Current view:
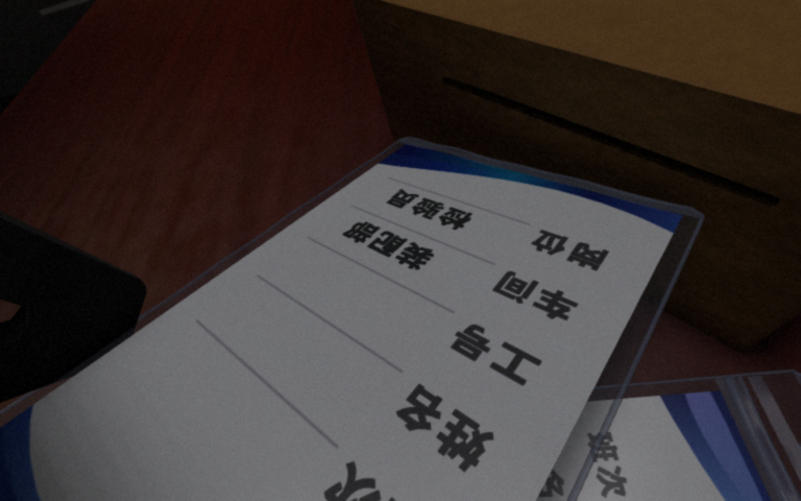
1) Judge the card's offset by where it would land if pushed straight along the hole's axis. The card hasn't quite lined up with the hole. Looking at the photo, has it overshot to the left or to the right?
It has overshot to the left.
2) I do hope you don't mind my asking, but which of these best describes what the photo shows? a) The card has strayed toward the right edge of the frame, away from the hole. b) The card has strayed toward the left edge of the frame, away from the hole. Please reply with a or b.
b
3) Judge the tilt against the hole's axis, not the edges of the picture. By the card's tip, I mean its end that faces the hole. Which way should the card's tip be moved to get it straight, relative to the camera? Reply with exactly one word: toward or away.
toward
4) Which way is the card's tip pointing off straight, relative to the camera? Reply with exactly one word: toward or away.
away
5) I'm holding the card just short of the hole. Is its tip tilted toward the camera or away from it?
Away from the camera.
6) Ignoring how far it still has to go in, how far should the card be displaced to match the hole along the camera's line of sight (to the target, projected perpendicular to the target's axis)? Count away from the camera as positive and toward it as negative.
-10 mm
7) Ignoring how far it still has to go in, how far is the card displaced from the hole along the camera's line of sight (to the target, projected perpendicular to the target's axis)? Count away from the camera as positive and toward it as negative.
+10 mm
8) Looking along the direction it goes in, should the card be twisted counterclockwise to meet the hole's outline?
No.
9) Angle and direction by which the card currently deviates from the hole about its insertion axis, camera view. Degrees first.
6.3° counterclockwise
